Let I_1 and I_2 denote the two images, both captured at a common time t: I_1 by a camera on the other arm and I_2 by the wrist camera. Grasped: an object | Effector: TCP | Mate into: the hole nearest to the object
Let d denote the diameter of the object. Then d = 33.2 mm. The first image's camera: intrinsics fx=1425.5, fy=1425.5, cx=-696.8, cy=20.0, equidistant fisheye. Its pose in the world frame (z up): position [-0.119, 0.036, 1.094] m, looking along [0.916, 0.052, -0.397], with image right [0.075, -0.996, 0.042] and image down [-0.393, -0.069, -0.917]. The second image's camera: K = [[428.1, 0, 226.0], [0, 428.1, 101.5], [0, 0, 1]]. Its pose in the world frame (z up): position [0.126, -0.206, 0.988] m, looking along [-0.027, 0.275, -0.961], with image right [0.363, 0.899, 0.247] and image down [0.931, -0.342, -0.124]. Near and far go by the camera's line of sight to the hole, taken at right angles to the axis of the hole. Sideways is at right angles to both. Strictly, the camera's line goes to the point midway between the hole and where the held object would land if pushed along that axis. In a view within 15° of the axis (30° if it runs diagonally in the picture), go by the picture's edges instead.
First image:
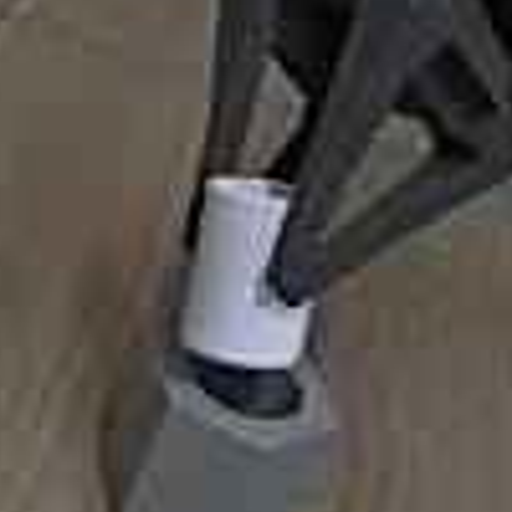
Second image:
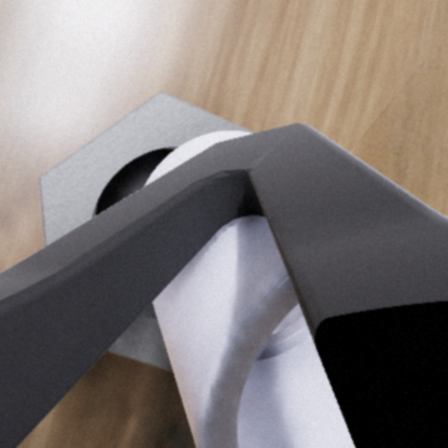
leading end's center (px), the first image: (239, 350)
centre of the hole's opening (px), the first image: (245, 380)
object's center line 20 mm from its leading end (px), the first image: (253, 275)
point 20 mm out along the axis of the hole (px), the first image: (271, 317)
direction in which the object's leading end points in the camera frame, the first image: [-0.07, 0.99, 0.10]
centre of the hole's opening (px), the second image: (177, 231)
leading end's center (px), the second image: (221, 214)
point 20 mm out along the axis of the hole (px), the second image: (194, 251)
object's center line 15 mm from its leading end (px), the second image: (252, 252)
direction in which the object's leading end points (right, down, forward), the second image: [-0.34, -0.17, 0.93]
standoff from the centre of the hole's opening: 10.9 mm
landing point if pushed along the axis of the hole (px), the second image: (209, 207)
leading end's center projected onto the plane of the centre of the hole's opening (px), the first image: (224, 384)
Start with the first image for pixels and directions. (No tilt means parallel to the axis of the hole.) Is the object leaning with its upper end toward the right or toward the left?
Its upper end is leaning toward the left.
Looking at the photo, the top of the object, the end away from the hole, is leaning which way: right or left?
left
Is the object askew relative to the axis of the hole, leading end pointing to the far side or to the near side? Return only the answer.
near side
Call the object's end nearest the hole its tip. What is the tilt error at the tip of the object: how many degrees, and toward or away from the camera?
14° toward the camera
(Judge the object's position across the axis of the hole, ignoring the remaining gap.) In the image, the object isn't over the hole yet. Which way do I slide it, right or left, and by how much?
Right, 4.9 mm
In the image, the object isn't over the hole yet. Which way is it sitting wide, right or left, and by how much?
Left, 4.9 mm
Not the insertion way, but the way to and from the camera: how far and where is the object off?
6.6 mm too close to the camera
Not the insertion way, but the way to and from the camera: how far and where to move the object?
6.6 mm farther from the camera
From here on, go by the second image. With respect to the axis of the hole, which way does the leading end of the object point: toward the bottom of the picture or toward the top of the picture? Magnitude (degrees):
16° up
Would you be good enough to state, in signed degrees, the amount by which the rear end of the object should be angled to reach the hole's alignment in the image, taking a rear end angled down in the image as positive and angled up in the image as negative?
-16°
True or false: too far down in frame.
False
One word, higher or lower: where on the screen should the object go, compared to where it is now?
lower
